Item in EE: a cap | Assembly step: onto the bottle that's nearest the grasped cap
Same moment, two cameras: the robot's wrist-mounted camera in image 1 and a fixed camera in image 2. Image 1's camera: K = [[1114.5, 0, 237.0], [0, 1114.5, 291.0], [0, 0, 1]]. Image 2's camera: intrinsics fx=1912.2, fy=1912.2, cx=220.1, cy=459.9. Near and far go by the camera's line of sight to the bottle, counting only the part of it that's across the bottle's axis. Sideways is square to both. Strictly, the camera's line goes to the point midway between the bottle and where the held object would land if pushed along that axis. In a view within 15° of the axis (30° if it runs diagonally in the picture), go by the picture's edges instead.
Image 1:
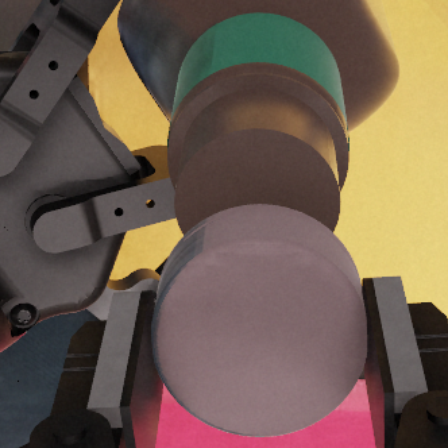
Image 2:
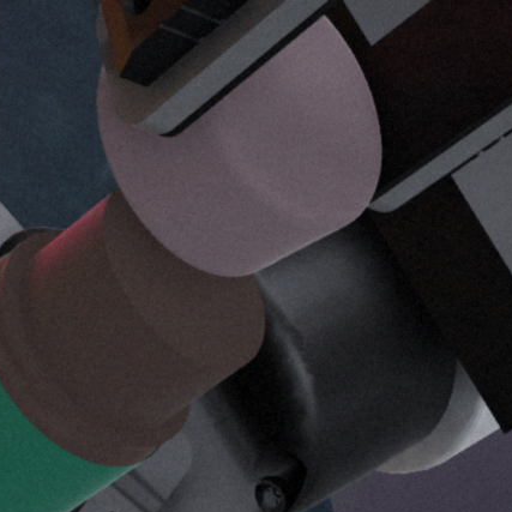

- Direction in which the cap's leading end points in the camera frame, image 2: [-0.70, 0.28, 0.66]
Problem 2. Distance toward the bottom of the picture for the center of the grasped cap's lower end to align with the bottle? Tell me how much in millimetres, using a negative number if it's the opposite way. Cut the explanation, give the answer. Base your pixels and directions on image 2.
+13.0
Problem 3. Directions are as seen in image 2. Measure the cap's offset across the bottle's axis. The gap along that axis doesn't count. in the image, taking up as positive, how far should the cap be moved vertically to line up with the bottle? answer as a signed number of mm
-13.0 mm
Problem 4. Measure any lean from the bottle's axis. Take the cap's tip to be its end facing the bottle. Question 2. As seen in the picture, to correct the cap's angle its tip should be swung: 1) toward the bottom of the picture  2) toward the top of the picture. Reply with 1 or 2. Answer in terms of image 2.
1
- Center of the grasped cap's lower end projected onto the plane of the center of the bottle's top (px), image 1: (259, 282)
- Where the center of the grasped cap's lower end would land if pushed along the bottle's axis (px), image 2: (165, 176)
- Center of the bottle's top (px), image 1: (257, 205)
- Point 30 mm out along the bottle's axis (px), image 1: (257, 289)
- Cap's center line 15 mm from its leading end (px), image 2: (269, 110)
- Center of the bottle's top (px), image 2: (187, 272)
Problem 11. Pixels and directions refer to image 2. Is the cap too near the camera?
No
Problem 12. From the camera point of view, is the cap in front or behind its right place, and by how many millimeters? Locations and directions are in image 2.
Behind, 10.9 mm
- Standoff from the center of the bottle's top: 6.9 mm
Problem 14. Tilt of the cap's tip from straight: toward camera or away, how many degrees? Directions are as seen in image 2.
Away, 6°
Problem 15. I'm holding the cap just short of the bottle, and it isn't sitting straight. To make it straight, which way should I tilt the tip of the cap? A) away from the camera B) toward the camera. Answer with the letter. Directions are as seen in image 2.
B
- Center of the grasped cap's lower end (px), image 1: (259, 301)
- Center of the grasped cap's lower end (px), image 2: (195, 151)
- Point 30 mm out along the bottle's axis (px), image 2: (333, 161)
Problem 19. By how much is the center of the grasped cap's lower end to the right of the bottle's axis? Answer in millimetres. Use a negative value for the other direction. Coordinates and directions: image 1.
+0.4
